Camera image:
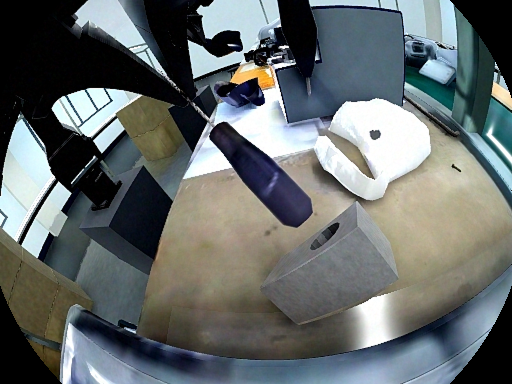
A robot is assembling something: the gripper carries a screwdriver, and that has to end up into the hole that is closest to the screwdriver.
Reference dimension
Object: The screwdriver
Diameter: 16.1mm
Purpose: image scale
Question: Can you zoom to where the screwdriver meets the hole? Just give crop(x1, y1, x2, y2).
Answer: crop(200, 90, 370, 260)
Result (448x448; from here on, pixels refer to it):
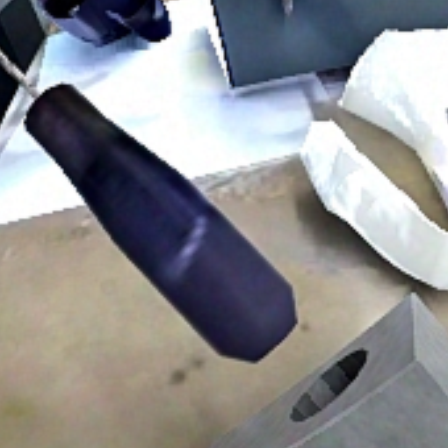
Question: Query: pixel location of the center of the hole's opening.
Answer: [328, 385]
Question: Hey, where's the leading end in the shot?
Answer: [275, 342]
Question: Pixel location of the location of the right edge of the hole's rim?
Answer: [365, 349]
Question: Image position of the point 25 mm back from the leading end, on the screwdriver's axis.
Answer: [167, 228]
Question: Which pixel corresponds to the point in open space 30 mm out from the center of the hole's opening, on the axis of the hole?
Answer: [201, 248]
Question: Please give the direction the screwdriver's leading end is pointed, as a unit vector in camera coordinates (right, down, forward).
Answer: [0.67, 0.72, -0.18]
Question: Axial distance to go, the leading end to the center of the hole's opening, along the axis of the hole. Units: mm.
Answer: 11.1 mm
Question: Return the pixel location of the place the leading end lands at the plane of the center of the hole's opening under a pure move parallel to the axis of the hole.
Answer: [321, 392]
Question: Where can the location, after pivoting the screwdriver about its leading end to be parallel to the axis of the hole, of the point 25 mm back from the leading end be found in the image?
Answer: [167, 227]
